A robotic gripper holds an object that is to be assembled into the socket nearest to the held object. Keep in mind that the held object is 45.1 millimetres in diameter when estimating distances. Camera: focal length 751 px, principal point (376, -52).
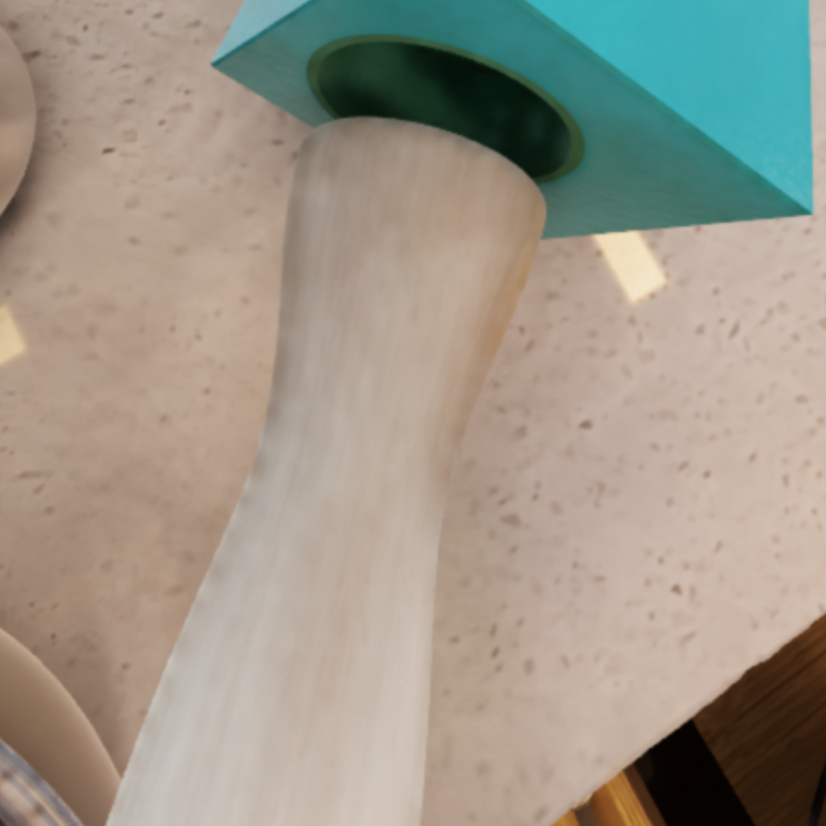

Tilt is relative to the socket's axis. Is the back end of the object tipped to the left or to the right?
right

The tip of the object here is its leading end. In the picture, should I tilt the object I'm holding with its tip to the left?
No

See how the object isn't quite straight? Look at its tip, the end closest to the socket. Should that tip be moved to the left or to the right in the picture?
Right

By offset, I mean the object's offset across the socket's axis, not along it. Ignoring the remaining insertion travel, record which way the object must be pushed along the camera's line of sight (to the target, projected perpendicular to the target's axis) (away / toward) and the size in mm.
Toward, 8.3 mm
